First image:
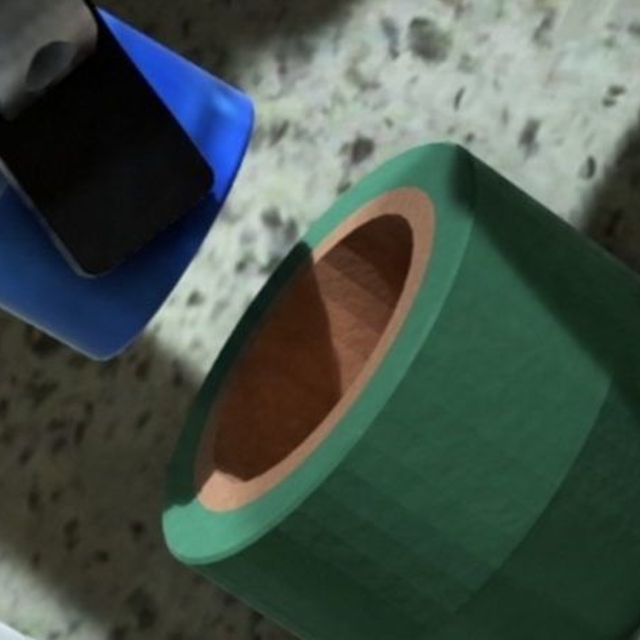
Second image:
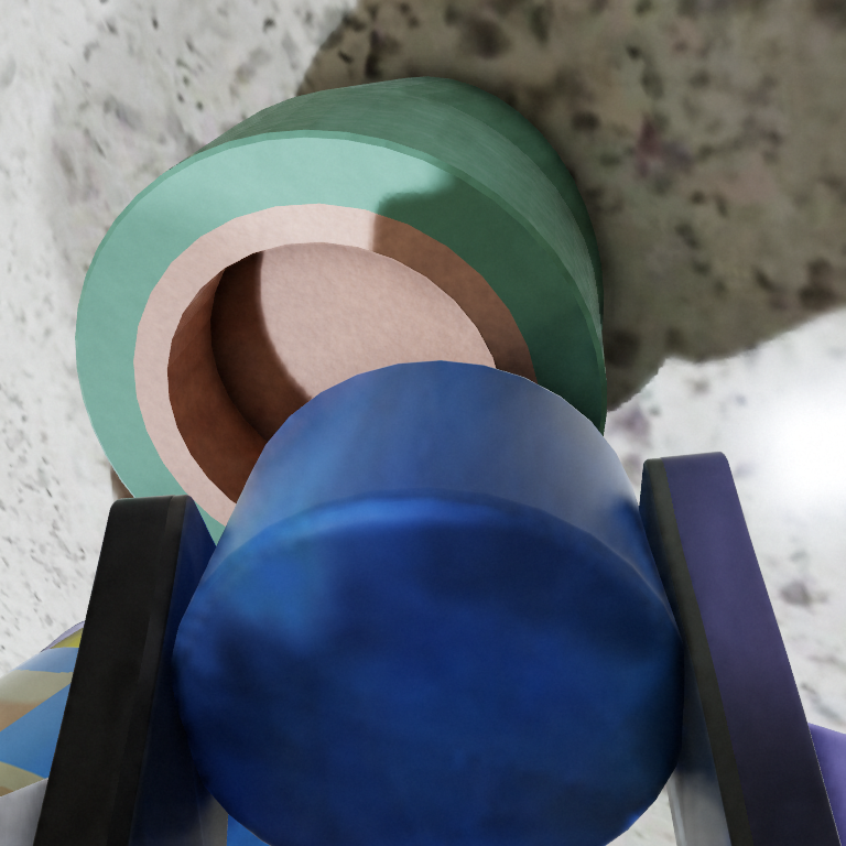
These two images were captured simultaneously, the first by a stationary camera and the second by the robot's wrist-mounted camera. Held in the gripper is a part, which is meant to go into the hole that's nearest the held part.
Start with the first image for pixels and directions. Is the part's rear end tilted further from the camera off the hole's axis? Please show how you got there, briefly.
If it were straight, the part would be seen about 74° from end-on
It's seen about 78° from end-on
Its rear end leans 78 - 74 = 4° further from the camera, so its leading end points nearer to the camera
Answer: yes

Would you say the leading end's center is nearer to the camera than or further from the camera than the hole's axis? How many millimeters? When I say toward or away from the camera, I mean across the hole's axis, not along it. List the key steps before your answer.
The first image: leading end at (178, 231), hole at (311, 347)
The second image: leading end at (439, 539), hole at (332, 408)
Let g be the gap along the axis, d the offset away from the first image's camera, and s the offset downward in the first image
s ≈ -2.7 mm
In the first image it looks 24.1 mm out along the axis: 0.94 g + 0.33 d = 24.1
In the second image it looks 15.9 mm across the axis (right is positive): 0.94 d - 0.35 s = 15.9
Solving: g = 20.1 mm, d = 15.9 mm
Answer: 15.9 mm further
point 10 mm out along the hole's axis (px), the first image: (253, 307)
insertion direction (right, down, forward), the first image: [0.79, 0.53, 0.31]
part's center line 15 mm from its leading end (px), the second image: (433, 630)
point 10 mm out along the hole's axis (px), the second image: (313, 450)
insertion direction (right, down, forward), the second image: [0.13, -0.50, 0.86]
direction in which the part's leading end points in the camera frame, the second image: [0.05, -0.44, 0.90]
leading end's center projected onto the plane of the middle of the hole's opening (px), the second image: (457, 441)
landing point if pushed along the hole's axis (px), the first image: (291, 309)
